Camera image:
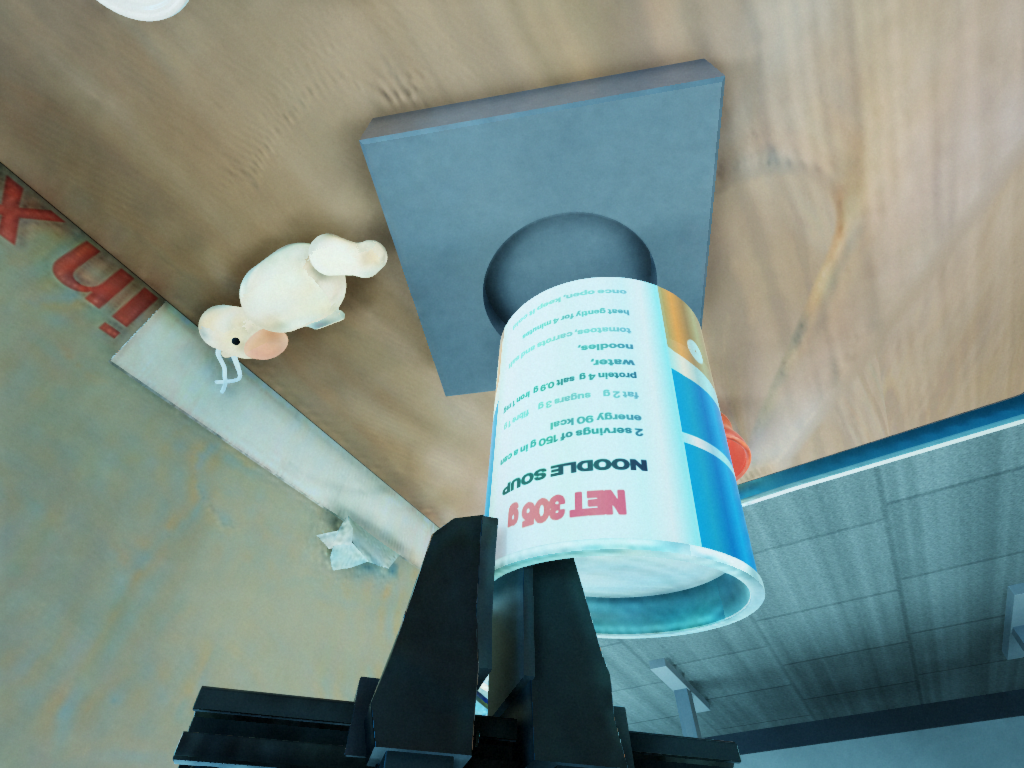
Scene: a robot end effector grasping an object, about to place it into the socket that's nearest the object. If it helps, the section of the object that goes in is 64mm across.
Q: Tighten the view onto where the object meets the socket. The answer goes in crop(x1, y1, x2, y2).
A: crop(360, 0, 970, 610)
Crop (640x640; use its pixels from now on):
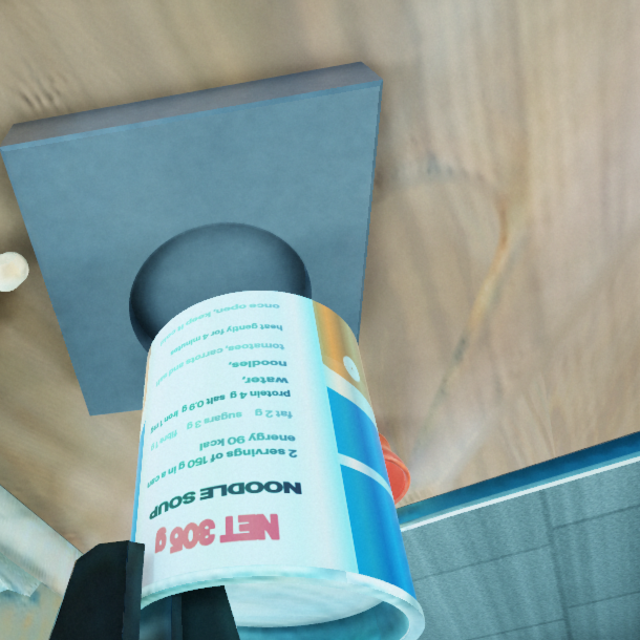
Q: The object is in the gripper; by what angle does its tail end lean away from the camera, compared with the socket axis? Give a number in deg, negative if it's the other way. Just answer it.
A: 9
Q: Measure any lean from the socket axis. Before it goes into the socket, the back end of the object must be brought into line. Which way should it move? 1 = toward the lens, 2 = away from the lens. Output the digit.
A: 1
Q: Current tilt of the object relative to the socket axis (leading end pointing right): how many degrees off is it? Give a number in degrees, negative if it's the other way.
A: 5
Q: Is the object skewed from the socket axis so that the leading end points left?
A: no
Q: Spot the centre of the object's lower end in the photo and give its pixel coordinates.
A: x=250, y=370
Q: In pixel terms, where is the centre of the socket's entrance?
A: x=219, y=309
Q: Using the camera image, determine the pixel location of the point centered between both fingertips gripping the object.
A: x=140, y=569
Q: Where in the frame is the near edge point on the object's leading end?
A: x=236, y=291
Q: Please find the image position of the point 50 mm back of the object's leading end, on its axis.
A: x=259, y=517
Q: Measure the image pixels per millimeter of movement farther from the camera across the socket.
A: 2.4
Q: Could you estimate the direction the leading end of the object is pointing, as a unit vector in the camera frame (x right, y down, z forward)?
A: [0.05, -0.78, 0.62]
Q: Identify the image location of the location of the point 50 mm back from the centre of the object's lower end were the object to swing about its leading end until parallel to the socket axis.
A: x=275, y=499
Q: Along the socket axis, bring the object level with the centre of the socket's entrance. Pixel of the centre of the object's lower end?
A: x=237, y=306
